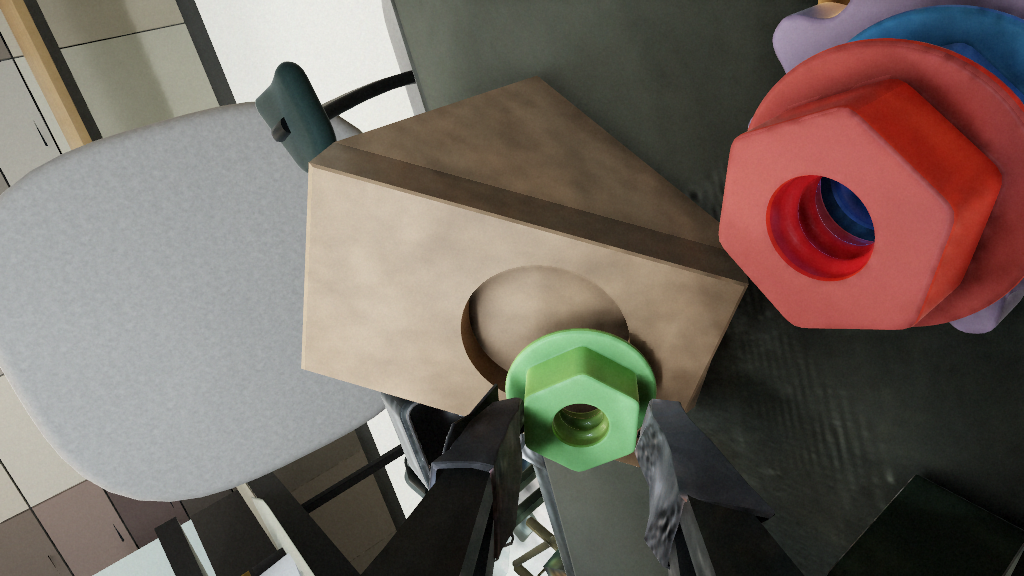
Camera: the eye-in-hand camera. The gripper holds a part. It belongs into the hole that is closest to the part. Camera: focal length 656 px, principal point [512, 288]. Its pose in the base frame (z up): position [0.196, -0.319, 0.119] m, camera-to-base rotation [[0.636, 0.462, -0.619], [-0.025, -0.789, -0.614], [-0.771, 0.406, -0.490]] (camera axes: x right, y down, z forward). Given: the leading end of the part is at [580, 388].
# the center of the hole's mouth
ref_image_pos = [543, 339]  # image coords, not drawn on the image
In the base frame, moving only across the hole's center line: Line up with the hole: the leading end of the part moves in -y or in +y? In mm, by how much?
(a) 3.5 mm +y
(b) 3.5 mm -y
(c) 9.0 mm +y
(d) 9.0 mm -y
c
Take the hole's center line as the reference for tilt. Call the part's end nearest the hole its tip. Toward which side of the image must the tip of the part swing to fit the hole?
Right
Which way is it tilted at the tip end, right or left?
left
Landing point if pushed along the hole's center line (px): [582, 374]
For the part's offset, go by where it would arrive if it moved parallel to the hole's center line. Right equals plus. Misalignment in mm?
10.6 mm
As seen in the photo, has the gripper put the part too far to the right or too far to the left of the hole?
It has put it too far to the right.
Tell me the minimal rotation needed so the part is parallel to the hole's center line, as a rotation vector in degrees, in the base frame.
[2, -6, -1]
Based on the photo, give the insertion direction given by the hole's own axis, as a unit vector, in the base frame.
[-0.64, -0.11, -0.76]
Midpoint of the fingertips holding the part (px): [580, 407]
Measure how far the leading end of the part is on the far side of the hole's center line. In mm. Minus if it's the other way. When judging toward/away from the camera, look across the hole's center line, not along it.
+7.9
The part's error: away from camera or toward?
Away from the camera.
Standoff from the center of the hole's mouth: 5.2 mm
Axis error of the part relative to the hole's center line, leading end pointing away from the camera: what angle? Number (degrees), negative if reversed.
+3
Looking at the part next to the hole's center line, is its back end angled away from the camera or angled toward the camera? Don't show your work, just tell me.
Toward
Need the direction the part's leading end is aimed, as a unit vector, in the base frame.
[-0.71, -0.14, -0.69]
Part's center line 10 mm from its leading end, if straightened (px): [575, 417]
